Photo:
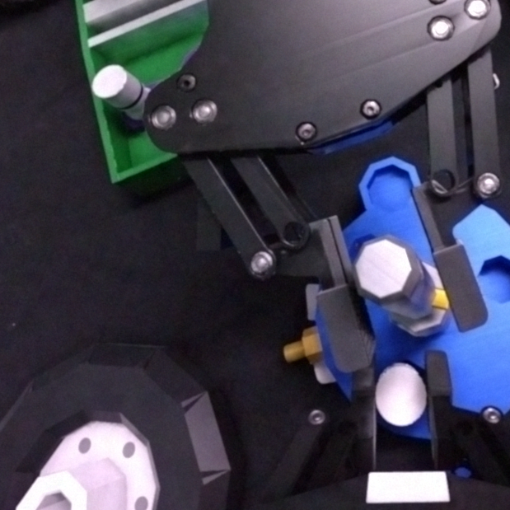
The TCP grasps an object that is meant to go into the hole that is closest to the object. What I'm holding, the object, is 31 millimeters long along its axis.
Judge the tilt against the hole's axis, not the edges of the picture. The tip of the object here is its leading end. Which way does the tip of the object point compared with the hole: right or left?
Left

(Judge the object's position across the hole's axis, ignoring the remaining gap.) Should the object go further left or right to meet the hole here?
right

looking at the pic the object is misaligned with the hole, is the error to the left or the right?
to the left

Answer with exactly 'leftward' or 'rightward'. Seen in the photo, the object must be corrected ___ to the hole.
rightward
